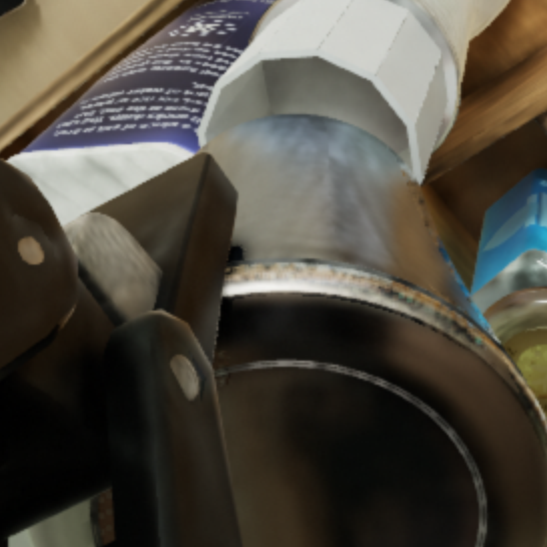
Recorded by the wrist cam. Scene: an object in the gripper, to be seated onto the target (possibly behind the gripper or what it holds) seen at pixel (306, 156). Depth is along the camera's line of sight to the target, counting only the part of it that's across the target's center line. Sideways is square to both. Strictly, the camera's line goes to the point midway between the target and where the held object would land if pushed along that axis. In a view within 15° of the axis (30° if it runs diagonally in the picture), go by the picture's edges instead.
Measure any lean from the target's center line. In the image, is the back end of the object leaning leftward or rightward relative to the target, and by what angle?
Rightward, 13°

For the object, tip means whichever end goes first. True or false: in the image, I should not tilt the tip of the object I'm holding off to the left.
True

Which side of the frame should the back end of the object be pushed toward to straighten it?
Left

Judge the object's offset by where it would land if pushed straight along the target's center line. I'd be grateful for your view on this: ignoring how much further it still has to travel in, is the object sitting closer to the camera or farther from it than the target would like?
farther

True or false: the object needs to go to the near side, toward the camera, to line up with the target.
True

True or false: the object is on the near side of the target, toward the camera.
False
